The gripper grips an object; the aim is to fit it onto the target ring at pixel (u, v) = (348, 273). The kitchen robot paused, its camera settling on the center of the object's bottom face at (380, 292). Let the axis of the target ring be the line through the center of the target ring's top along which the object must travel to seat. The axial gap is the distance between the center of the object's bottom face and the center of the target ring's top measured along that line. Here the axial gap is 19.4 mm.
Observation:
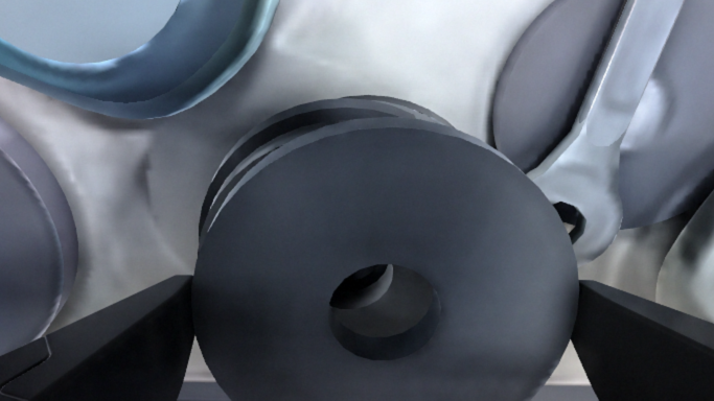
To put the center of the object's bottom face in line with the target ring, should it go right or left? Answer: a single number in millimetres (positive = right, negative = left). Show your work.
Leading end at (380, 292), target ring at (348, 273)
Gap along the axis ≈ 19.4 mm
Pushed straight on, it lands at (373, 243)
Its miss has a component of 27.3 px right
Scale that way ≈ 4.13 px/mm
Offset = 27.3 / 4.13 = 6.6 mm
=> -6.6
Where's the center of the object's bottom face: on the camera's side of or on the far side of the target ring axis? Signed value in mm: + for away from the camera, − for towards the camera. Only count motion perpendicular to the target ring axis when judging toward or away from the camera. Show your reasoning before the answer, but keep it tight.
Leading end at (380, 292), target ring at (348, 273)
Gap along the axis ≈ 19.4 mm
Pushed straight on, it lands at (373, 243)
Its miss has a component of 28.0 px towards the camera
Scale that way ≈ 3.49 px/mm
Offset = 28.0 / 3.49 = 8.0 mm
=> -8.0
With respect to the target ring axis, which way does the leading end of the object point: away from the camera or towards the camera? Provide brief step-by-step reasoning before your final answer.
If it were straight, the object would be seen about 37° from end-on
It's seen about 32° from end-on
Its tail end leans 37 - 32 = 5° towards the camera, so its leading end points away from the camera
=> away
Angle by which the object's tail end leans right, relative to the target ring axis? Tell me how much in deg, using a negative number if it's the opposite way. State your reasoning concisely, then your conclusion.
Leading end at (380, 292)
10 mm back along its center line: (385, 321)
If it were straight, that would be at (385, 325)
The difference has a component of 0.6 px right
At about 5.32 px/mm, that's 0.6 / 5.32 = 0.1 mm
Its tail end leans asin(0.1 / 10) = 1° that way, so its leading end points left
=> +1
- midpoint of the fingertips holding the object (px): (373, 303)
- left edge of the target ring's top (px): (199, 287)
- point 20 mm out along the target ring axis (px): (352, 328)
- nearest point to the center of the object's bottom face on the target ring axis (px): (352, 326)
